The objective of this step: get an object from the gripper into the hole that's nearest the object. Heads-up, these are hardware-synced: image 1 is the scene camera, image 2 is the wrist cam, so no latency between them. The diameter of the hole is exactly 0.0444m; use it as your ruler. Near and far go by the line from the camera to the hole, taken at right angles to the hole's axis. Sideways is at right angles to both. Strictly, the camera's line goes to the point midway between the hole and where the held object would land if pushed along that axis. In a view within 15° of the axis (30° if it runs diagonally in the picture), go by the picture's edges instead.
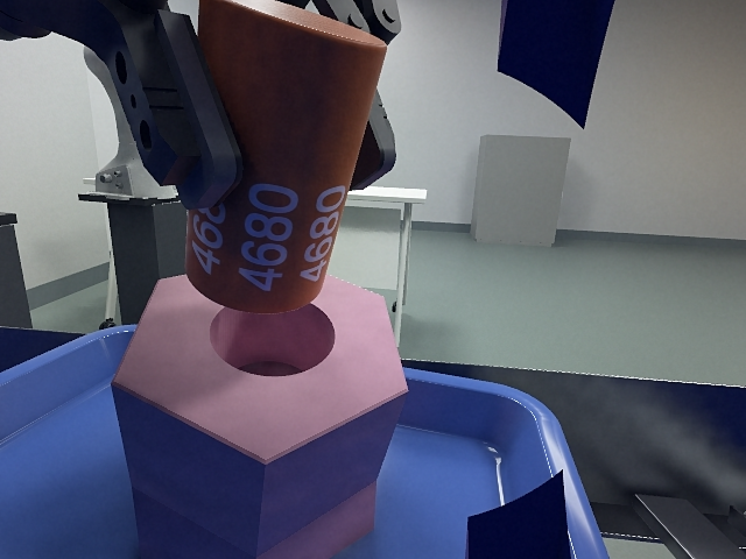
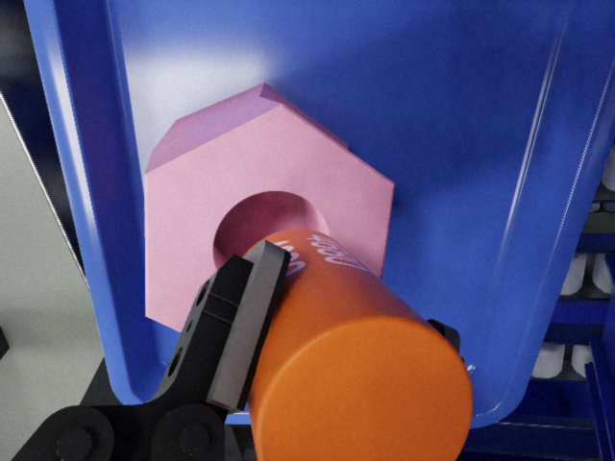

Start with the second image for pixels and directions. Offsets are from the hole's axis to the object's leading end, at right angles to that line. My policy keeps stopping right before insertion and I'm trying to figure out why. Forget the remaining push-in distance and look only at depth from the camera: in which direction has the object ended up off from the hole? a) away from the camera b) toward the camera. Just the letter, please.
a
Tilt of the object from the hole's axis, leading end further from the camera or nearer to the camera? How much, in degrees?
Further, 5 deg
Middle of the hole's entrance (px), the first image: [274, 330]
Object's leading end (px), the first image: [257, 271]
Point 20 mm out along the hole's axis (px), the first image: [278, 286]
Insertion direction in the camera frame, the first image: [-0.19, 0.81, 0.55]
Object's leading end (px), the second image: [295, 292]
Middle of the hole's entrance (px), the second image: [273, 248]
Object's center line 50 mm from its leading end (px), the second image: [335, 363]
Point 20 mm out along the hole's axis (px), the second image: [283, 268]
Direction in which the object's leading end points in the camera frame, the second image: [-0.21, -0.22, 0.95]
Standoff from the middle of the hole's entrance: 25.1 mm
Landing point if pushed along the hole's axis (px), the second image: [281, 265]
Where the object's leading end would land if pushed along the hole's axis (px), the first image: [253, 328]
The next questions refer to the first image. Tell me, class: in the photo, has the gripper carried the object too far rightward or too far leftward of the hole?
It has carried it too far leftward.
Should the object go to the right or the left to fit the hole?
It should go to the right.
